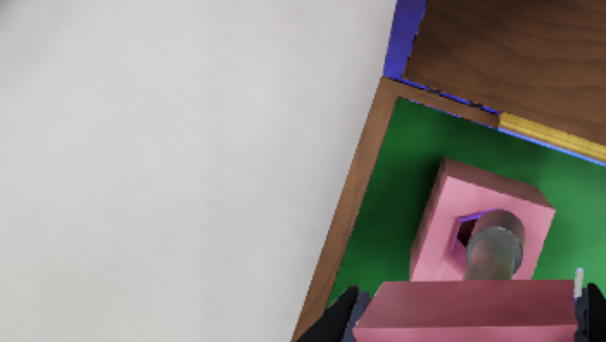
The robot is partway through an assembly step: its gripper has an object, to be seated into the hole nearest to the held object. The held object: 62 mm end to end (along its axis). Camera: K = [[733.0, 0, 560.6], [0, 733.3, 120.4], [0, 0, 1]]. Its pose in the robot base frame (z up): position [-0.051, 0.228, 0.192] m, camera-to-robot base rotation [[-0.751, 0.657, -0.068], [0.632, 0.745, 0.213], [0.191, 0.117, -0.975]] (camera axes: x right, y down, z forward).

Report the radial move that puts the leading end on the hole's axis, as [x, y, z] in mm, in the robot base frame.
[5.1, 1.5, 0.0]
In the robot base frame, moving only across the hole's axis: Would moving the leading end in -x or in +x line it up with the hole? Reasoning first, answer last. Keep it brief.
Move right ≈ -4.2 mm, along [-0.93, 0.37, 0.00]
Move away from the camera ≈ 3.3 mm, along [0.37, 0.93, 0.00]
x: -4.2 × -0.93 + 3.3 × 0.37 = 5.1 mm
Answer: +x
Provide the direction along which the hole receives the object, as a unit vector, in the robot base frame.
[0.00, 0.00, -1.00]
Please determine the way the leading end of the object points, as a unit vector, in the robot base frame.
[-0.15, 0.10, -0.98]
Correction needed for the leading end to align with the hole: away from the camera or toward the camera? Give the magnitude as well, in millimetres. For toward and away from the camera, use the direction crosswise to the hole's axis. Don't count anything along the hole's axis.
away, 3.3 mm
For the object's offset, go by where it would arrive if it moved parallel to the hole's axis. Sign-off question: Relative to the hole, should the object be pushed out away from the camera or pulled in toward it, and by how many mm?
Out away from the camera, 3.3 mm
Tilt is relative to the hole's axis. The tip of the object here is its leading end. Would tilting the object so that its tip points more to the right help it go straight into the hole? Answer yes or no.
no
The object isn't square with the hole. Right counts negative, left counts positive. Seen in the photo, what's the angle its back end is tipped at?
10°
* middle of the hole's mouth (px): (483, 247)
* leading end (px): (499, 234)
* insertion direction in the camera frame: [-0.19, -0.12, 0.97]
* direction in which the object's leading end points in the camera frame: [-0.01, -0.13, 0.99]
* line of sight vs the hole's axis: 17 degrees
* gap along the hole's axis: 6.0 mm
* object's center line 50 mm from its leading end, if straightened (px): (535, 323)
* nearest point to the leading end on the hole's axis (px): (486, 255)
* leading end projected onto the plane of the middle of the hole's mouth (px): (496, 227)
